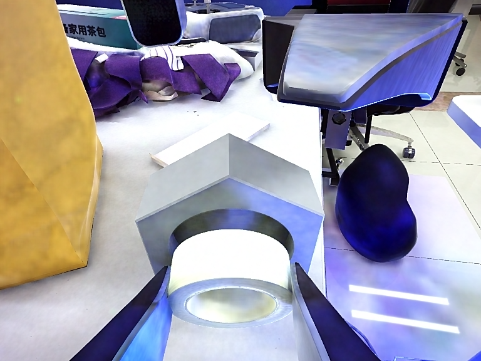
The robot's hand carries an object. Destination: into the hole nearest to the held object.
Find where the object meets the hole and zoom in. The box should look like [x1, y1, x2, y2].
[80, 111, 330, 361]
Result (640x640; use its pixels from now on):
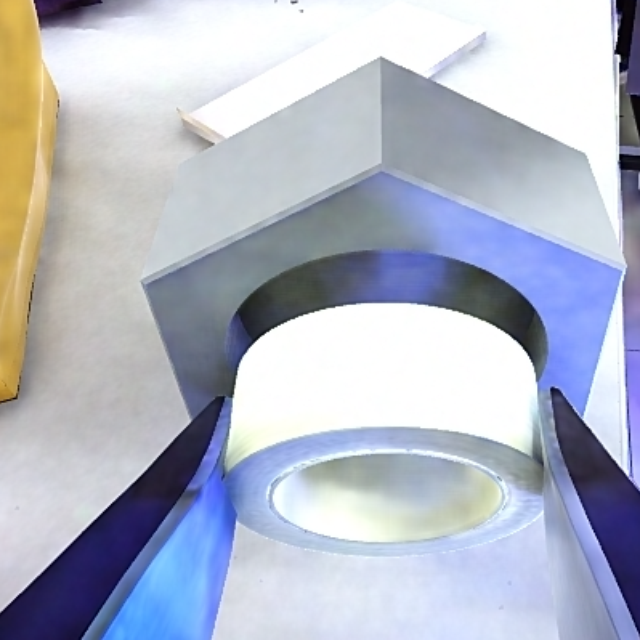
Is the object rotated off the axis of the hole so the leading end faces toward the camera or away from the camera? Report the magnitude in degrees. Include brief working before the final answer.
If it were straight, the object would be seen about 56° from end-on
It's seen about 61° from end-on
Its rear end leans 61 - 56 = 5° away from the camera, so its leading end points toward the camera
Final answer: Toward, 5°
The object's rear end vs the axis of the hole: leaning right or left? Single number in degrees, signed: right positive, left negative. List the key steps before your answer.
Leading end at [387, 386]
10 mm back along its center line: [388, 449]
If it were straight, that would be at [388, 446]
The difference has a component of 0.3 px left
At about 6.91 px/mm, that's 0.3 / 6.91 = 0.0 mm
Its rear end leans asin(0.0 / 10) = 0° that way
Final answer: 0
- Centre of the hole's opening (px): [388, 361]
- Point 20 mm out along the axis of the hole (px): [390, 482]
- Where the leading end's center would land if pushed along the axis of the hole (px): [387, 364]
